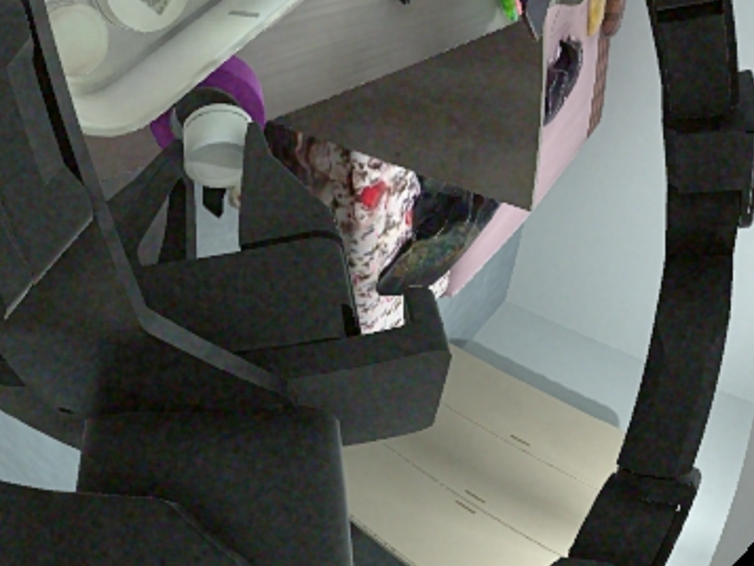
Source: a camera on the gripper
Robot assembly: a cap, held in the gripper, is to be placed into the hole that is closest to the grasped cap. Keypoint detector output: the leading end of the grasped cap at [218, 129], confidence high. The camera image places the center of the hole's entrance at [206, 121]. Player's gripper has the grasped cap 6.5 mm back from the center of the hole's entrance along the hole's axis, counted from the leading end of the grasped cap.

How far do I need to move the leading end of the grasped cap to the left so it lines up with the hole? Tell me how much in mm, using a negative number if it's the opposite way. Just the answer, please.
4.6

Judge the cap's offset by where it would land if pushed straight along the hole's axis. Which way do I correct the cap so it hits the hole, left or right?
left

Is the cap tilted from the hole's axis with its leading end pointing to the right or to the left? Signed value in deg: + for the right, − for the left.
-5

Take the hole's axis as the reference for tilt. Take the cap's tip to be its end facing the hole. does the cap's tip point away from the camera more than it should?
no

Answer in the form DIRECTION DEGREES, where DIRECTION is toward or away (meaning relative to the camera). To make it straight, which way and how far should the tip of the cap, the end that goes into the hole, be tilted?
away 17

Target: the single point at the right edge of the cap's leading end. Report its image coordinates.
[253, 129]

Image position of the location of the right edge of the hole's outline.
[242, 123]

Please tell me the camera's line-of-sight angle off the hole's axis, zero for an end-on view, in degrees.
28

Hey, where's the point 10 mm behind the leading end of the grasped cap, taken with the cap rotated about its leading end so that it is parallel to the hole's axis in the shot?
[217, 143]

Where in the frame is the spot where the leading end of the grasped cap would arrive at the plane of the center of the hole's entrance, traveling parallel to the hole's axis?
[218, 121]
